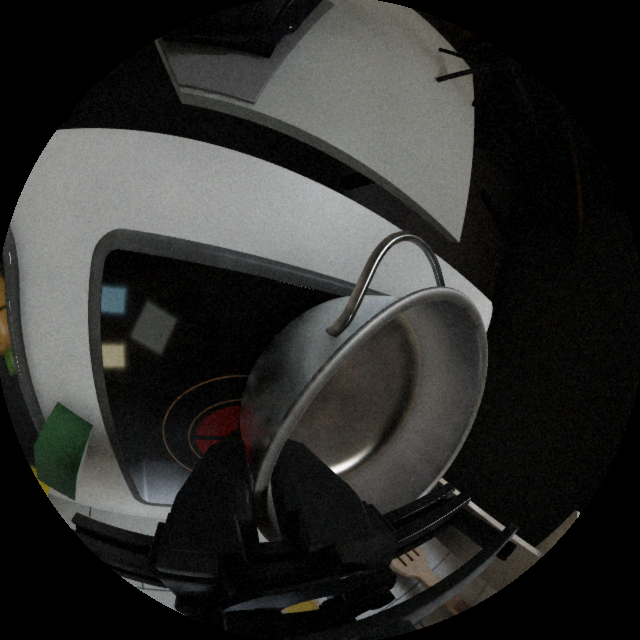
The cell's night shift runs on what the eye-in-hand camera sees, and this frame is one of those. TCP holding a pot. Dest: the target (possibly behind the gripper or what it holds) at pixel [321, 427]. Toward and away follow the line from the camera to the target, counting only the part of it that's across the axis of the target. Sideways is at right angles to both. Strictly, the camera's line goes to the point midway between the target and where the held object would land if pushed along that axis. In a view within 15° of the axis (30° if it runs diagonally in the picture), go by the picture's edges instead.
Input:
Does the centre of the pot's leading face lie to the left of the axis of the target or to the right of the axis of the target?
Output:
right

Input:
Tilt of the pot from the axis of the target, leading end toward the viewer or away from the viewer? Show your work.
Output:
Leading end at (341, 399)
50 mm back along its center line: (412, 449)
If it were straight, that would be at (406, 463)
The difference has a component of 5.0 px toward the viewer
At about 0.71 px/mm, that's 5.0 / 0.71 = 7.0 mm
Its tail end leans asin(7.0 / 50) = 8° that way, so its leading end points away from the viewer
Final answer: away

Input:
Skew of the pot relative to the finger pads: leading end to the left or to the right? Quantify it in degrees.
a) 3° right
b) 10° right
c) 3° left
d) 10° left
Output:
d

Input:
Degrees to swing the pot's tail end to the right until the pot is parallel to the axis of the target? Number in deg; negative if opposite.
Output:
-5

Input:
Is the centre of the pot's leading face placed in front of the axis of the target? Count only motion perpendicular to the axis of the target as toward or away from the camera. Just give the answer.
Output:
yes

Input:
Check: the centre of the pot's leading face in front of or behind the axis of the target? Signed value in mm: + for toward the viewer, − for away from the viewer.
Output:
34.2
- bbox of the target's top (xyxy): [106, 243, 457, 502]
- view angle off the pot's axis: 44°
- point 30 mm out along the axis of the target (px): (344, 457)
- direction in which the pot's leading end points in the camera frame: [-0.47, -0.15, 0.87]
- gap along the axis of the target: 18.4 mm
